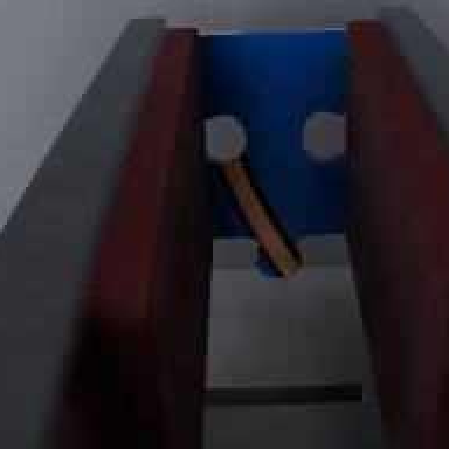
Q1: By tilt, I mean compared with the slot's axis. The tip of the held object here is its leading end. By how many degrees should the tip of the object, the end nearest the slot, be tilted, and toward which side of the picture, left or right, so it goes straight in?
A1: 2° to the left
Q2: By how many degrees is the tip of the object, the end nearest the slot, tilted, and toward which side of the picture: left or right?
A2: 2° to the right
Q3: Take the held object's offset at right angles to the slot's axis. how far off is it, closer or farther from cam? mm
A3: farther, 10.7 mm
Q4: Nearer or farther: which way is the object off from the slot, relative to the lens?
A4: Farther
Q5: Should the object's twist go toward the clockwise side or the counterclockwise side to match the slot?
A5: counterclockwise
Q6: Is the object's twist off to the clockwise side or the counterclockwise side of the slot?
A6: clockwise
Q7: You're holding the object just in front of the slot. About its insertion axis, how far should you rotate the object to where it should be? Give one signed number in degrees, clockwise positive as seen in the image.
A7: -3°
